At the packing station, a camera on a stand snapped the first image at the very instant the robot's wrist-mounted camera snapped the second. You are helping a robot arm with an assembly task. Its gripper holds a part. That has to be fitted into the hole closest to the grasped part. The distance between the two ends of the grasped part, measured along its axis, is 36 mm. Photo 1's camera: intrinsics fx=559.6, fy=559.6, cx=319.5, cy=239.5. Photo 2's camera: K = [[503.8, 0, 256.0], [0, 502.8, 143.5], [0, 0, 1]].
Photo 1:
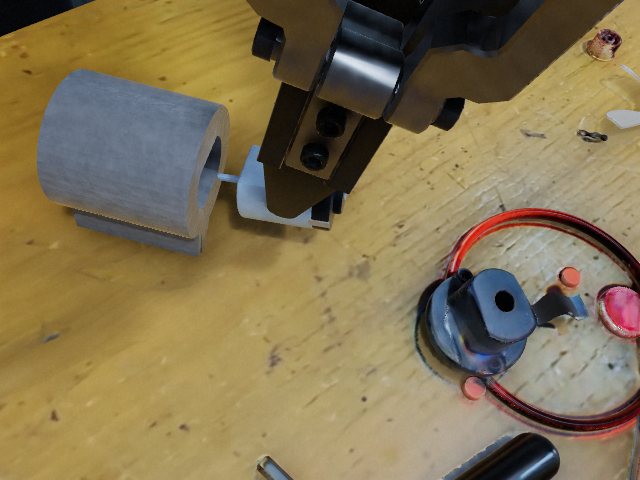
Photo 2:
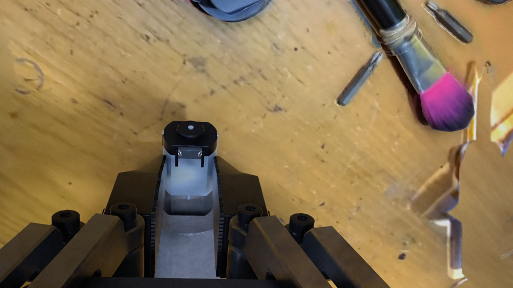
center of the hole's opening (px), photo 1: x=209, y=172
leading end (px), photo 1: x=217, y=176
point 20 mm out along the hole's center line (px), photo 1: x=279, y=190
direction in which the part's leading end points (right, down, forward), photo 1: [-0.98, -0.17, 0.13]
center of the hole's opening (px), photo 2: x=187, y=203
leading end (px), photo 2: x=188, y=198
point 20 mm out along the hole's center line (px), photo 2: x=189, y=162
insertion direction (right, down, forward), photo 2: [-0.10, 0.86, 0.49]
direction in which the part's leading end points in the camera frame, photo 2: [-0.11, 0.78, 0.62]
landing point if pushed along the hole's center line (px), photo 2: x=188, y=203
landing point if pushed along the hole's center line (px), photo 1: x=209, y=174
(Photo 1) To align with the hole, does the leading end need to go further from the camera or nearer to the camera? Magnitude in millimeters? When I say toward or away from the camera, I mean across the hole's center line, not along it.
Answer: nearer, 0.1 mm
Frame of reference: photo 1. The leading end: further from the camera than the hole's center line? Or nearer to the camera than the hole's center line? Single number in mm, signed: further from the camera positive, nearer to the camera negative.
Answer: 0.1
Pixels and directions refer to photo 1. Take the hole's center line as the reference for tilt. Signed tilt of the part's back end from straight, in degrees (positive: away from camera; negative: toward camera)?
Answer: -6.8°
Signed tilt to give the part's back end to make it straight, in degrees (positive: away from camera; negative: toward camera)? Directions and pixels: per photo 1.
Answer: +6.8°
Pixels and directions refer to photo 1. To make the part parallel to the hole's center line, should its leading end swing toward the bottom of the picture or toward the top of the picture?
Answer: up
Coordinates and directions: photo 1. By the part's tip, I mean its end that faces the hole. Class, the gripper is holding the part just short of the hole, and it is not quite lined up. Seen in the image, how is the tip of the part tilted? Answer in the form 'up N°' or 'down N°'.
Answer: down 5.3°
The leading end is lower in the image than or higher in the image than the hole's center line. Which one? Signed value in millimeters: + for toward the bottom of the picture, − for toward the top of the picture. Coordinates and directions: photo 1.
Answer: 0.4
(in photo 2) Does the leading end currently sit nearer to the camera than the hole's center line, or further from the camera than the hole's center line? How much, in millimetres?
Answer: further, 0.3 mm
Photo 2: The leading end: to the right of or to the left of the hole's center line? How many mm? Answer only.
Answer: right, 0.3 mm
